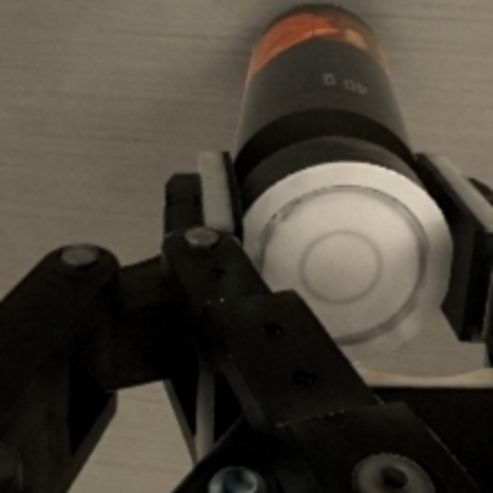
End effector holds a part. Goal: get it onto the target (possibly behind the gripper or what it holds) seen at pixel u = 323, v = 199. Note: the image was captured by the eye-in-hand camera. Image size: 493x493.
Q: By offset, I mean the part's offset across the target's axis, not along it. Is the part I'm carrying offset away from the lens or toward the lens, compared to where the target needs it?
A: It's offset away from the lens.
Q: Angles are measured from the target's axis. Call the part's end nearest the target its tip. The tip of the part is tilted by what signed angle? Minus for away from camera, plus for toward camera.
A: -3°
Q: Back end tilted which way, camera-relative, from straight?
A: Toward the camera.
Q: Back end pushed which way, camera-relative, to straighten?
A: Away from the camera.
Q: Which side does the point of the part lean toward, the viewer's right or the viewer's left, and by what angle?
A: The viewer's left, 9°
